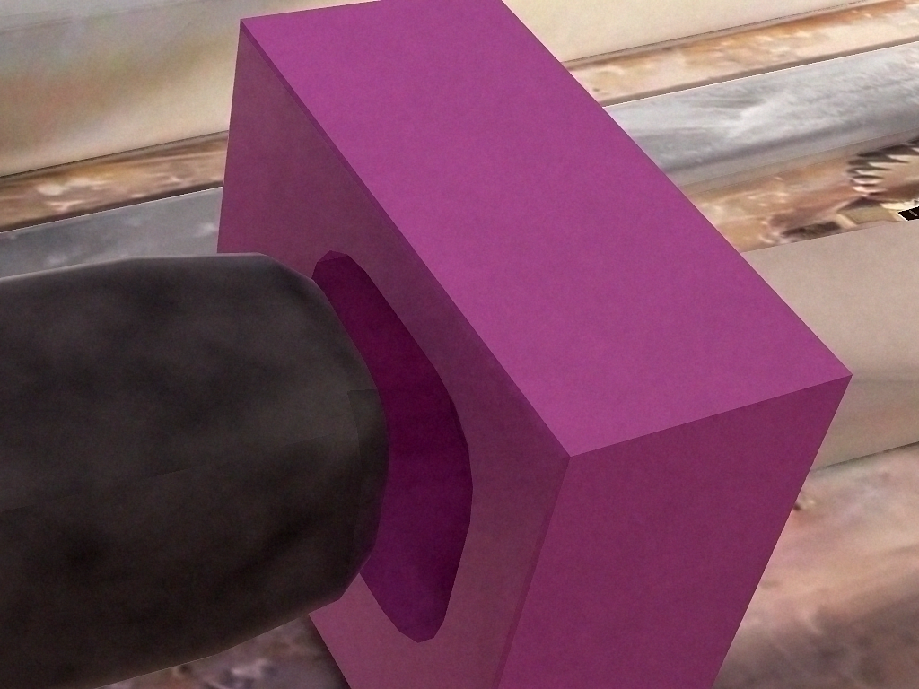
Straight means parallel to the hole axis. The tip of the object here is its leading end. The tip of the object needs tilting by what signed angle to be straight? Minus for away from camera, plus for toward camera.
-3°
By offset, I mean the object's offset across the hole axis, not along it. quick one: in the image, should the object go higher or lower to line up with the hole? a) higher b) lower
b
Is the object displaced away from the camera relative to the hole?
No
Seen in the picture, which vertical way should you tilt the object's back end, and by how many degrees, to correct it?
Down, 2°
